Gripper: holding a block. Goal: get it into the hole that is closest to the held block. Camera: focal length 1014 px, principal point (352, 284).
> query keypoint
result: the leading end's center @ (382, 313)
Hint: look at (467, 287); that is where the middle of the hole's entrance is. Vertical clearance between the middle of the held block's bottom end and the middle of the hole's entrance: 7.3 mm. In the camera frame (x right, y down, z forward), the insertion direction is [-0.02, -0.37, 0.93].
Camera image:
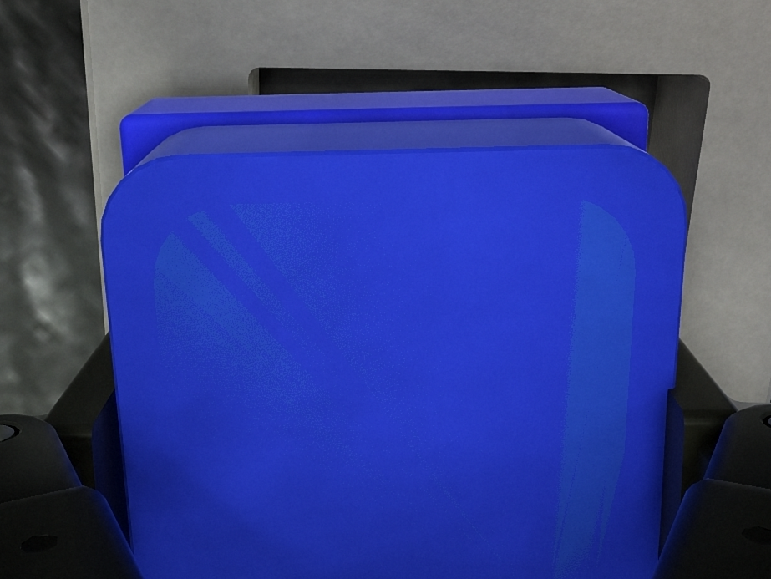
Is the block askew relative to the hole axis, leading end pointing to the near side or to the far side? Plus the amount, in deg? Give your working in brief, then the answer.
If it were straight, the block would be seen about 23° from end-on
It's seen about 19° from end-on
Its tail end leans 23 - 19 = 4° to the near side, so its leading end points to the far side
Answer: 4 degrees to the far side
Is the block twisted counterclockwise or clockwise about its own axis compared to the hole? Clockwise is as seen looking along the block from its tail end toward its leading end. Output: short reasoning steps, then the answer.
Across its leading end, its midline runs from (163, 318) to (600, 307)
Matched to the hole, that would run from (162, 310) to (599, 316)
So it's rolled about 2° counterclockwise
Answer: Counterclockwise
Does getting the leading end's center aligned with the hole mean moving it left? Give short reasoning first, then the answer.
Leading end at (382, 313), hole at (467, 287)
Gap along the axis ≈ 7.3 mm
Pushed straight in, it lands at (379, 294)
Its miss has a component of 86.4 px left
Scale that way ≈ 6.63 px/mm
Offset = 86.4 / 6.63 = 13.0 mm
Answer: No
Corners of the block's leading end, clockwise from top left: (145, 97), (612, 86), (590, 502), (179, 513)
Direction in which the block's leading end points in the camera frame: [-0.01, -0.29, 0.96]
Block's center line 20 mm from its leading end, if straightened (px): (390, 375)
